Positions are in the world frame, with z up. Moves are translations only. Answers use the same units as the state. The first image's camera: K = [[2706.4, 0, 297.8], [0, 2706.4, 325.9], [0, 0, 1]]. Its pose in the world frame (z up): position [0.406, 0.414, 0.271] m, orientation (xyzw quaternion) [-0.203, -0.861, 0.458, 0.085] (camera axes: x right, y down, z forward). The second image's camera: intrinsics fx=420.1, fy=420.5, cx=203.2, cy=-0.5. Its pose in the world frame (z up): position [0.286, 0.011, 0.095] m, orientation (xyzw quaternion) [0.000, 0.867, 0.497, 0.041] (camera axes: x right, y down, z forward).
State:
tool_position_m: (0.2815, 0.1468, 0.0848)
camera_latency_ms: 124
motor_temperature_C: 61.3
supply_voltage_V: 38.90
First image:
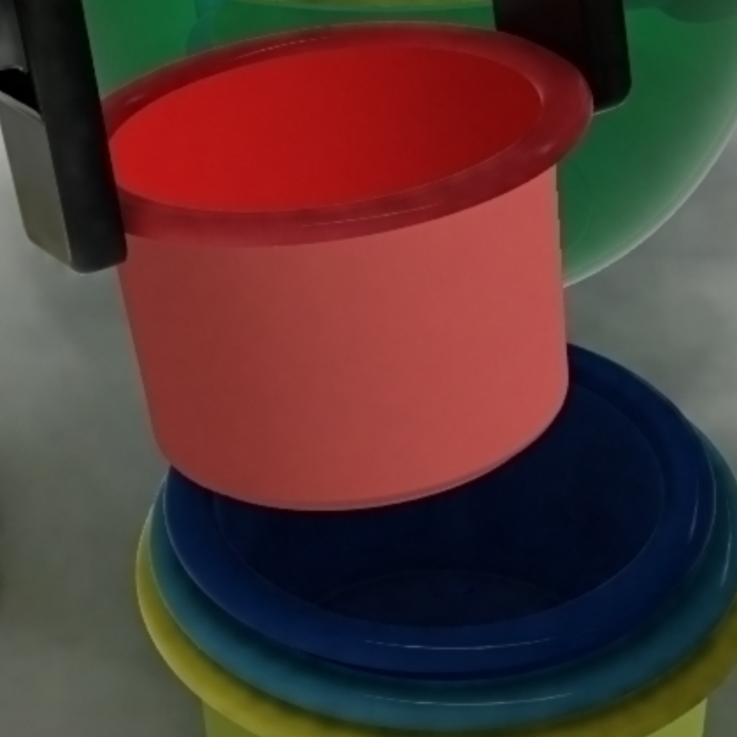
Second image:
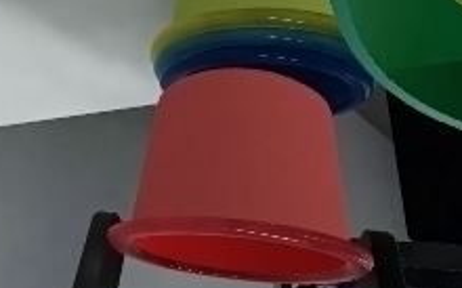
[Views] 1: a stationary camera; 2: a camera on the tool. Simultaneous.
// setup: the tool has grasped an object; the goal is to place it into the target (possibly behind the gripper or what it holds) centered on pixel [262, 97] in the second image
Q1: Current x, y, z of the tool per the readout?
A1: (0.2815, 0.1468, 0.0848)
